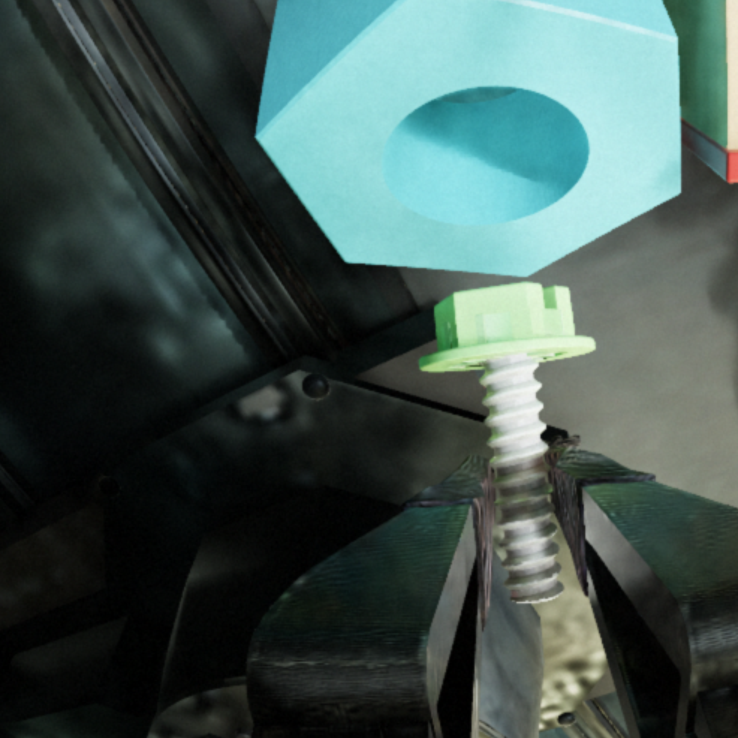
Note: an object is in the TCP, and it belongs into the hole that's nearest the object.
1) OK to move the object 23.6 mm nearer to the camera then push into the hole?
No. Tilt the object's rear end 22° nearer to the camera, pivoting on its leading end. Then make that move, and slide it straight in.
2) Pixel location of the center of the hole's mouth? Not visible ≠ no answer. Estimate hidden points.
(486, 162)
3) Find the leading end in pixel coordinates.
(500, 295)
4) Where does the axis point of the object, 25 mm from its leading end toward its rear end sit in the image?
(514, 422)
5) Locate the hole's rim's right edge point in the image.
(589, 152)
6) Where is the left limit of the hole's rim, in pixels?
(383, 176)
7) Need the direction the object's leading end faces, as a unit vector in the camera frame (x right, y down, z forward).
[-0.12, -0.99, 0.00]
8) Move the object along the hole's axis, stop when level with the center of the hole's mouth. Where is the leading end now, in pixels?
(493, 238)
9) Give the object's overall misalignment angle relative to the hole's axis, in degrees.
22°
